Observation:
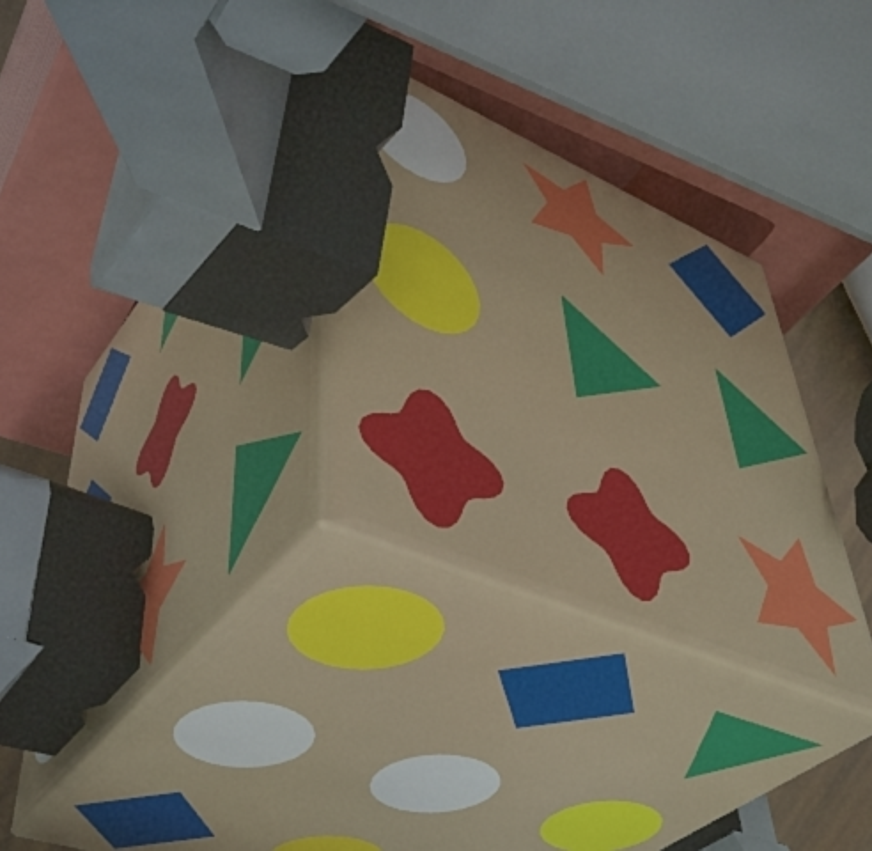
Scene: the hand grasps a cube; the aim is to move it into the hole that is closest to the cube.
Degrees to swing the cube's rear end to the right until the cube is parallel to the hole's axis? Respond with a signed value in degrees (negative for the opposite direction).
0
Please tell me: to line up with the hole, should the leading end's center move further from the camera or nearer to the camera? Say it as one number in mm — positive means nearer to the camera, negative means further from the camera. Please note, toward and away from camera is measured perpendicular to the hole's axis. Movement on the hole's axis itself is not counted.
0.4
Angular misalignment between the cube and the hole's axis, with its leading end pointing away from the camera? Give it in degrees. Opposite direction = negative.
0
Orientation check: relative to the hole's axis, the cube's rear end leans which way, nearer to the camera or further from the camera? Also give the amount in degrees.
0°
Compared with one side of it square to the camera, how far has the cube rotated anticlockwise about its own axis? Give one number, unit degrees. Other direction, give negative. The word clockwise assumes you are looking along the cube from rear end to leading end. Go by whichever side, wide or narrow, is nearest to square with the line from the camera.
-35
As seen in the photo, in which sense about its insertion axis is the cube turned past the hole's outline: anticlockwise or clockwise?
clockwise
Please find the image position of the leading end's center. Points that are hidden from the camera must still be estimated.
(412, 322)
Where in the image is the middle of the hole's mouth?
(418, 307)
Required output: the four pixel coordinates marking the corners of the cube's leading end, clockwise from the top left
(324, 26), (764, 261), (471, 521), (81, 378)
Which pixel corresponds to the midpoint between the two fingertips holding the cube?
(376, 613)
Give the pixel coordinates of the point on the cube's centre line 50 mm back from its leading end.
(431, 718)
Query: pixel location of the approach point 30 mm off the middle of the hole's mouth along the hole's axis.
(430, 519)
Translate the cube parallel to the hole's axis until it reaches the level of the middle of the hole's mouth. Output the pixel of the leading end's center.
(411, 310)
